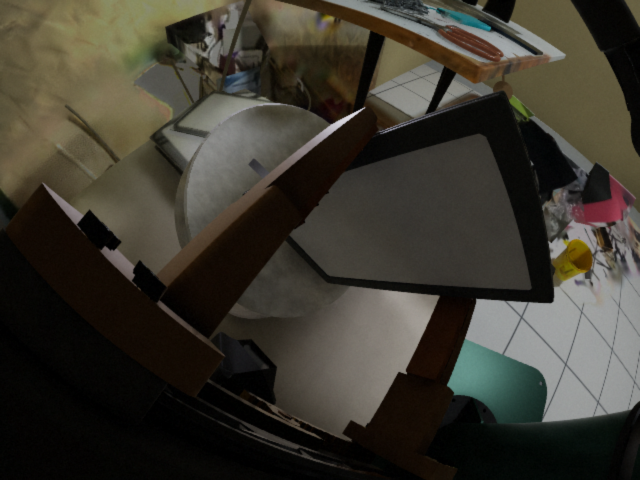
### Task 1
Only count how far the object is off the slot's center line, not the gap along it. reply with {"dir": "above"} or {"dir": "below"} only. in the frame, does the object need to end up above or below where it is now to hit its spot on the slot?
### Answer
{"dir": "above"}

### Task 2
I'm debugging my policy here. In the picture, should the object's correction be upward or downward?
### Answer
Upward

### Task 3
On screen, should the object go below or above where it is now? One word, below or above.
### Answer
above

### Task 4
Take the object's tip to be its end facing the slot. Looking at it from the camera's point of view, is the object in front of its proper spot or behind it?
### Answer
front

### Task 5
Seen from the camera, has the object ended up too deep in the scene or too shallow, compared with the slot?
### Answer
Too shallow

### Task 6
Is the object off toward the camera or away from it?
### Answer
toward

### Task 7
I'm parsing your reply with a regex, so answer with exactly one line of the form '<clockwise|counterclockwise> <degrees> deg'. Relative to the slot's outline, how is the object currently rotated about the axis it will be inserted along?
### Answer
clockwise 4 deg
